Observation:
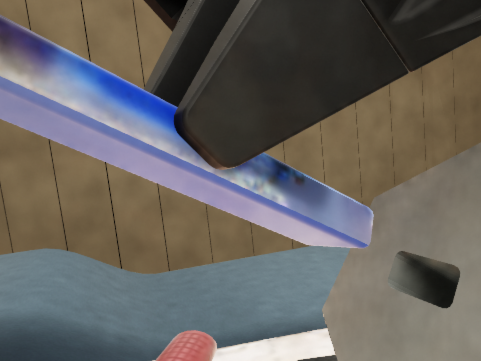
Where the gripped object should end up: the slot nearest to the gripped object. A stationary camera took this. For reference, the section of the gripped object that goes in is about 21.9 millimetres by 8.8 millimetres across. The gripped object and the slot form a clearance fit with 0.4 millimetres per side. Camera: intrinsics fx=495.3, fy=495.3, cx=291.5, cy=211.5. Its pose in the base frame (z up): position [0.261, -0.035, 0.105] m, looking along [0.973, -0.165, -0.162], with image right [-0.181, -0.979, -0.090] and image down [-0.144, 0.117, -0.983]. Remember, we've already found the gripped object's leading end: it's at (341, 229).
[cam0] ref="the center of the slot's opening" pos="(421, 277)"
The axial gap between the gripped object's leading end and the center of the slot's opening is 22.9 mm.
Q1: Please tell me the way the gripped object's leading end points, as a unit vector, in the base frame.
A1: [0.36, -0.79, -0.49]

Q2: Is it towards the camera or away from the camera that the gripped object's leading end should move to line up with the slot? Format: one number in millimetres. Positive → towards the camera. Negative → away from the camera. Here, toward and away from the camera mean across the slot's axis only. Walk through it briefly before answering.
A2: Leading end at (341, 229), slot at (421, 277)
Gap along the axis ≈ 22.9 mm
Pushed straight in, it lands at (413, 270)
Its miss has a component of 9.7 px away from the camera
Scale that way ≈ 3.03 px/mm
Offset = 9.7 / 3.03 = 3.2 mm
Answer: 3.2

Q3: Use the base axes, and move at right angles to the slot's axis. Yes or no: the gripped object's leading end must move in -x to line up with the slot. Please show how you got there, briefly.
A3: Move down in the image ≈ 0.5 mm, along [-0.02, 0.58, -0.81]
Move away from the camera ≈ -3.2 mm, along [0.97, 0.20, 0.12]
x: 0.5 × -0.02 + -3.2 × 0.97 = -3.1 mm
Answer: Yes

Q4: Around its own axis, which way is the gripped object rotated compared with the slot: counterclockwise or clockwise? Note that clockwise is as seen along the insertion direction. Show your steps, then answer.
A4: Across its leading end, its midline runs from (336, 248) to (346, 210)
Matched to the slot, that would run from (334, 248) to (348, 211)
So it's rolled about 11° counterclockwise
Answer: Counterclockwise

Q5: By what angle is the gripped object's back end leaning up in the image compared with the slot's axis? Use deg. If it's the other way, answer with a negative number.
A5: -4

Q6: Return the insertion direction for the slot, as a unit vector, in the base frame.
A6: [0.23, -0.79, -0.57]

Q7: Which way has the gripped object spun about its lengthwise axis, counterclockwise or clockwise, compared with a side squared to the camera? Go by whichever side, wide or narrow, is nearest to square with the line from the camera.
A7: Counterclockwise

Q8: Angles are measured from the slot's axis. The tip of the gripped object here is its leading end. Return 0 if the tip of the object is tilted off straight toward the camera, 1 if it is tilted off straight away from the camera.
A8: 1

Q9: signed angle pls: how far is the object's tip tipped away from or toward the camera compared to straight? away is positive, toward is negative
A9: +7°

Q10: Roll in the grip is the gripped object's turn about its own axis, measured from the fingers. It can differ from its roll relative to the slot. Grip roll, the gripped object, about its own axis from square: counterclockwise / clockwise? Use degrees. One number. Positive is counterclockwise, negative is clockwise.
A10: -1

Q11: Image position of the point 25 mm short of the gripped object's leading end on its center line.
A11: (246, 185)

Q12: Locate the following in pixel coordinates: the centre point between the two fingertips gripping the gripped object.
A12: (171, 162)

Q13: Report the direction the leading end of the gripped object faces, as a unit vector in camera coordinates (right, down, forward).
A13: [0.76, 0.34, 0.56]

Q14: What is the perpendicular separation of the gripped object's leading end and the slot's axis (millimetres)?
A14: 3.2 mm
